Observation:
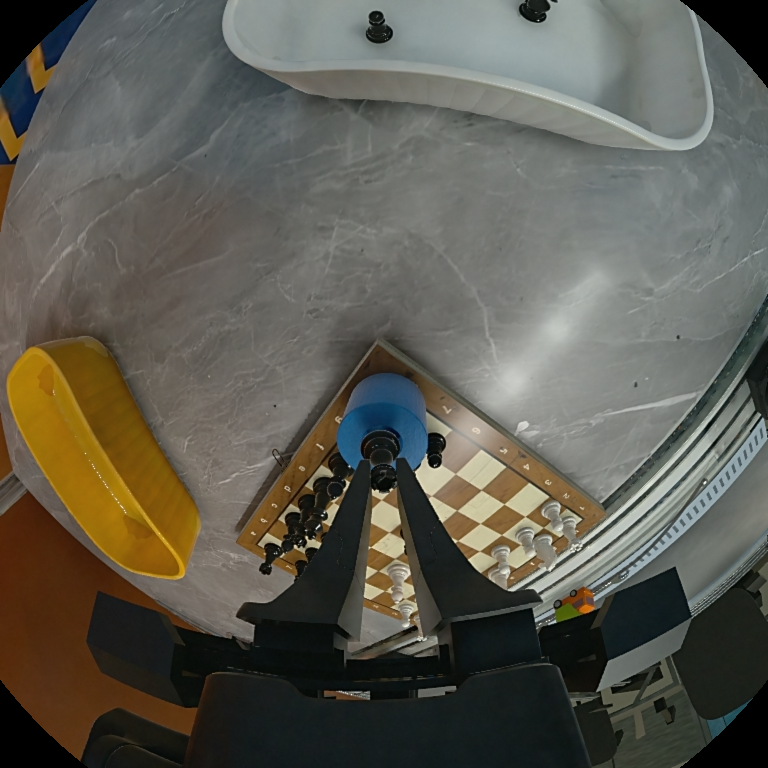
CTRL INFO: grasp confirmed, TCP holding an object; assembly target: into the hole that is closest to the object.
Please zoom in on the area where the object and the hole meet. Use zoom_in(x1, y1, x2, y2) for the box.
zoom_in(300, 360, 450, 510)
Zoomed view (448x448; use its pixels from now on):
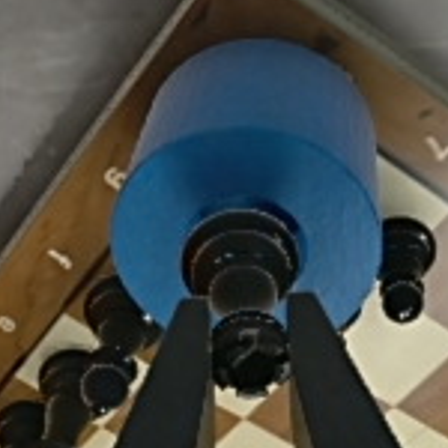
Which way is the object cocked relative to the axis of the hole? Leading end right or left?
left
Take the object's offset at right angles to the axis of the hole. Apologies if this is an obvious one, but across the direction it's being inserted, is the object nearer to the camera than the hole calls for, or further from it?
nearer
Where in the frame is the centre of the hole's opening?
x=244, y=250
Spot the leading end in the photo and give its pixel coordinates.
x=239, y=258
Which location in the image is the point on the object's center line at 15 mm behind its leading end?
x=244, y=312
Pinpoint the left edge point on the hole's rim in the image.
x=181, y=240
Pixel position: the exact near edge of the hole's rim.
x=252, y=196
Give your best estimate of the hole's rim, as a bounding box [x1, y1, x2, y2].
[181, 195, 307, 300]
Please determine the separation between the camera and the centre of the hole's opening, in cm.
17.0 cm
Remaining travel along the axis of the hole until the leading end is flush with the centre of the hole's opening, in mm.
12.1 mm
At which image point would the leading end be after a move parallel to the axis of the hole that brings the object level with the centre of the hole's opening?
x=245, y=217
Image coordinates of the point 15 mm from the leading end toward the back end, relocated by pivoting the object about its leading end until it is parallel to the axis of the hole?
x=229, y=316
